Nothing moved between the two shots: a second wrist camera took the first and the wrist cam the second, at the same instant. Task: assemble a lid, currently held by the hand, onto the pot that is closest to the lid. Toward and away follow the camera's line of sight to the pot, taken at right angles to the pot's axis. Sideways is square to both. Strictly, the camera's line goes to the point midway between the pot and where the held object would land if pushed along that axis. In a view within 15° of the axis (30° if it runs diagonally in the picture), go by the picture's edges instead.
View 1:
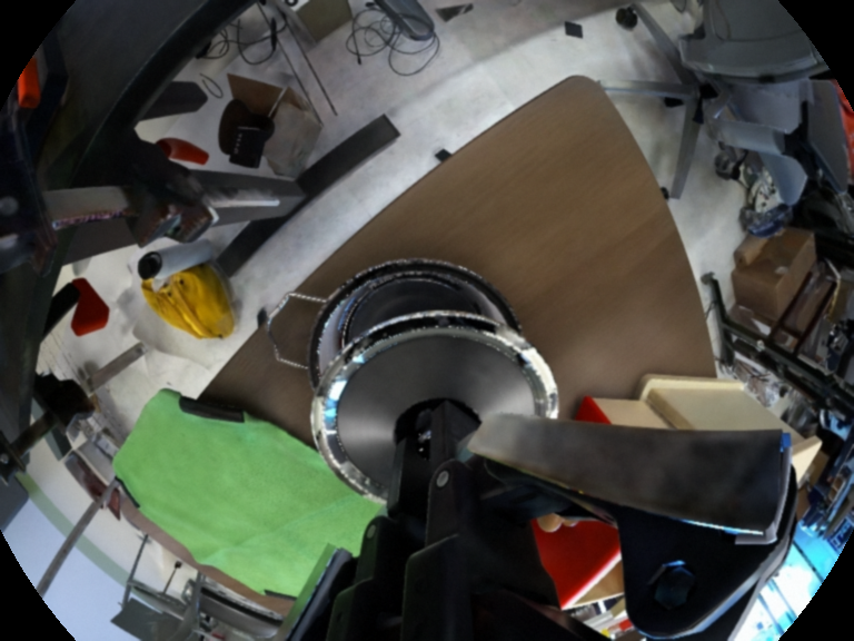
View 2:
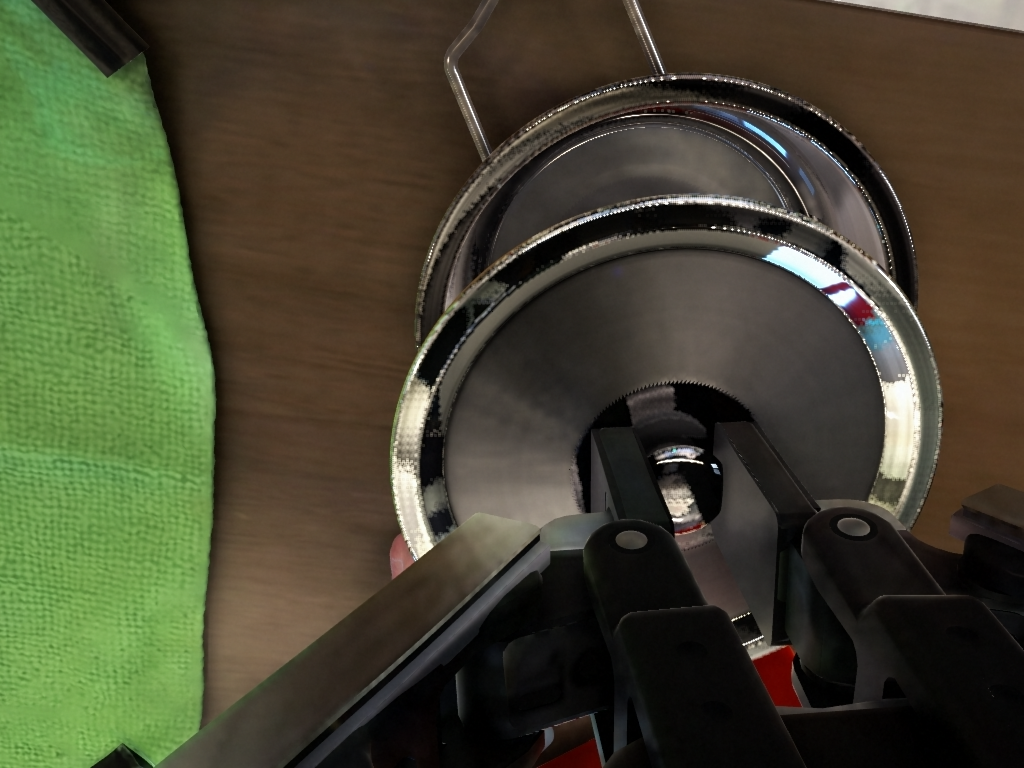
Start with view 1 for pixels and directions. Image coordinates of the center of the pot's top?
(417, 372)
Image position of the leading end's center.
(437, 429)
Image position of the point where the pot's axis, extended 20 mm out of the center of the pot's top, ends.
(418, 397)
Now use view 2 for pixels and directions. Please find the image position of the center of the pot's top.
(668, 335)
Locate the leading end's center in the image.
(665, 459)
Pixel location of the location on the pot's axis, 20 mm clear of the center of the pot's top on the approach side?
(689, 379)
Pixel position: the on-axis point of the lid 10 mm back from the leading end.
(676, 488)
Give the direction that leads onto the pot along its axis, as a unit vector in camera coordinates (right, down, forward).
[-0.04, -0.44, 0.90]
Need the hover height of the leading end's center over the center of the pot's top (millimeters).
25
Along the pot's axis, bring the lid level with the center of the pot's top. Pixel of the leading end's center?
(642, 396)
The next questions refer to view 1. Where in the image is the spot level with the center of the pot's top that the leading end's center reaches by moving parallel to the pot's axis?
(433, 395)
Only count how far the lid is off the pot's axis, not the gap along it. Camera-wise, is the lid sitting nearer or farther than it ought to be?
farther
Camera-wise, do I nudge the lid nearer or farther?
nearer
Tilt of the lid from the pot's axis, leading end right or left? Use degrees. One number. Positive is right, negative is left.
0
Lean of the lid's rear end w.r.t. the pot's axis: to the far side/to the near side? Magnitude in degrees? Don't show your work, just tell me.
1 degree to the near side
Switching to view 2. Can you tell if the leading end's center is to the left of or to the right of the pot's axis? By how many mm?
9 mm left
